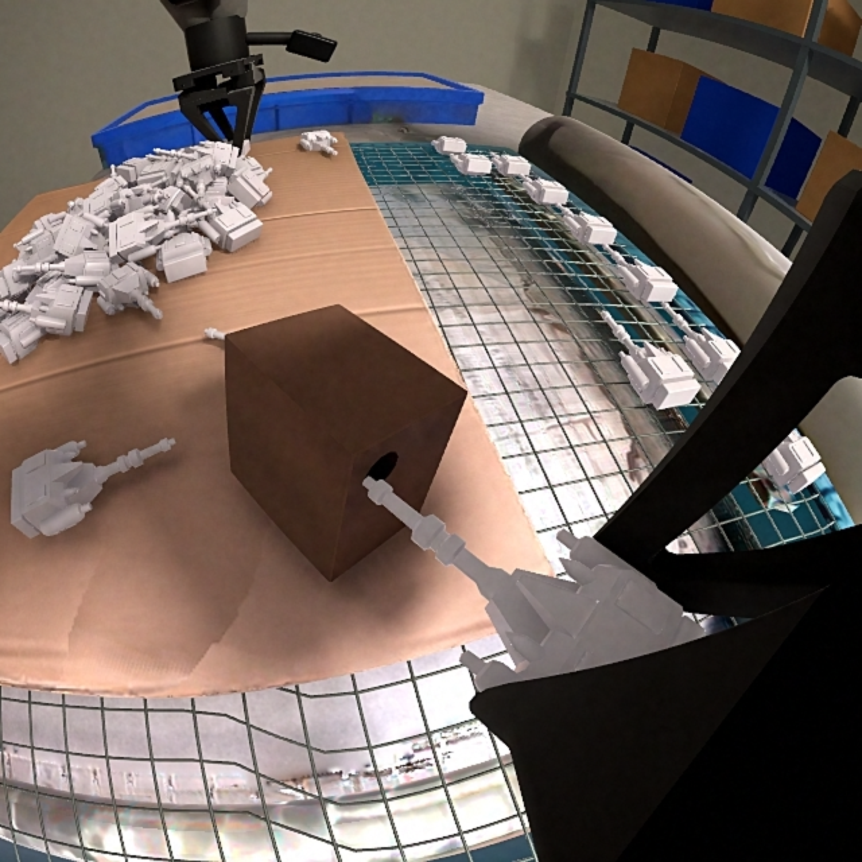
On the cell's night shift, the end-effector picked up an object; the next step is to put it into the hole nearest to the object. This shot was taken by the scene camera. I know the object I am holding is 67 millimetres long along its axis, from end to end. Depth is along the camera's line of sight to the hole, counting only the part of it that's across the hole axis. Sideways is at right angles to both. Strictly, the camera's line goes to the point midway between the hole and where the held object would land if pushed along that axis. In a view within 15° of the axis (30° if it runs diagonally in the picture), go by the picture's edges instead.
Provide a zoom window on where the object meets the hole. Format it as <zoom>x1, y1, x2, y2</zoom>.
<zoom>260, 350, 510, 600</zoom>
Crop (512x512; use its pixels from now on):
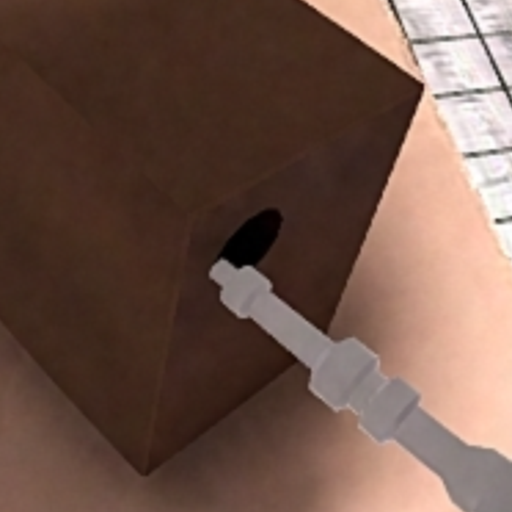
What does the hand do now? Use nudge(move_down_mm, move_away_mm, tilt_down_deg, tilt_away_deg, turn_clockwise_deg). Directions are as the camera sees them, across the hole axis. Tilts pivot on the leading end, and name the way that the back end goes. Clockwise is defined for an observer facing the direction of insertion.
nudge(-3.4, 6.1, 2, 0, 0)
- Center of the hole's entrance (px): (247, 248)
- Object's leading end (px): (217, 268)
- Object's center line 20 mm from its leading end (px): (379, 401)
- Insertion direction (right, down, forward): [-0.74, -0.57, 0.36]
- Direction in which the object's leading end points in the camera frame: [-0.76, -0.55, 0.35]
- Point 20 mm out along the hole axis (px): (395, 374)
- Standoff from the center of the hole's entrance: 1.6 mm
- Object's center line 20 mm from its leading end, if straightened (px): (375, 406)
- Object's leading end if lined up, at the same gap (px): (258, 257)
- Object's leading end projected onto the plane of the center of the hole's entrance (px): (206, 257)
